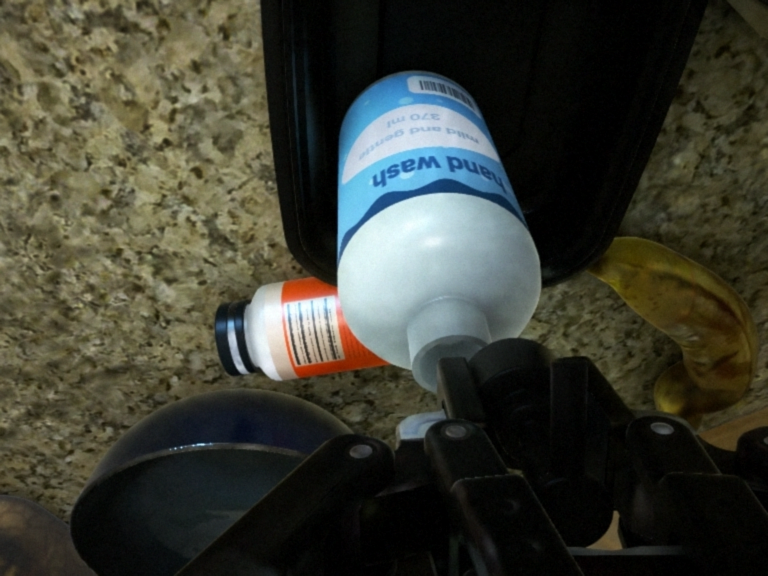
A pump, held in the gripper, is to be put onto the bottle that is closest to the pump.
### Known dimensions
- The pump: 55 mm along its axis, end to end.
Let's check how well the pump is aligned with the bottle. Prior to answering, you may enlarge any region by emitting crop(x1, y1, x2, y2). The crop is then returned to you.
crop(300, 146, 730, 576)
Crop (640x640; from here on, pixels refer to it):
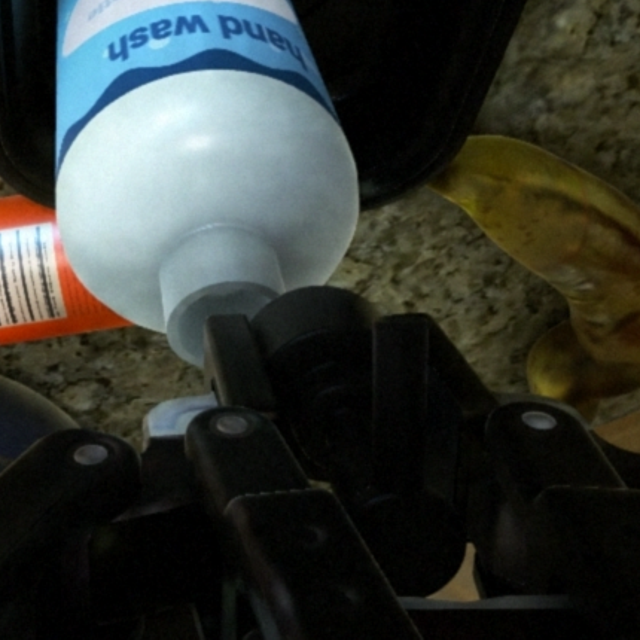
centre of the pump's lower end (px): (315, 357)
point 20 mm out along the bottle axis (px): (245, 410)
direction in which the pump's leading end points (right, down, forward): [0.00, -0.28, 0.96]
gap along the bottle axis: 12.8 mm
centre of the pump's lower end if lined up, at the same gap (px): (239, 378)
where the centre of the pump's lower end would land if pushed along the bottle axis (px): (301, 306)
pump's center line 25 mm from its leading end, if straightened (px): (349, 475)
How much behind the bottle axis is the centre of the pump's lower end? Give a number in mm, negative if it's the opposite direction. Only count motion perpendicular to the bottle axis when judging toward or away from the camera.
-1.4
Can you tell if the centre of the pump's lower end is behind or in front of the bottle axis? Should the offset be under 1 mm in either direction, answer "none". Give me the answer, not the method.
in front
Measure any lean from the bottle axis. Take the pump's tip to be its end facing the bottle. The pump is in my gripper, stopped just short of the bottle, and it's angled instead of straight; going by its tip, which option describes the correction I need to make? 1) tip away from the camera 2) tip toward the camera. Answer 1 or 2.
2
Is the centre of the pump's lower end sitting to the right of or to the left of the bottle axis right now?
right
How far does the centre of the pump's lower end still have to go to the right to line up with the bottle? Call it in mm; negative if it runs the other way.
-14.1
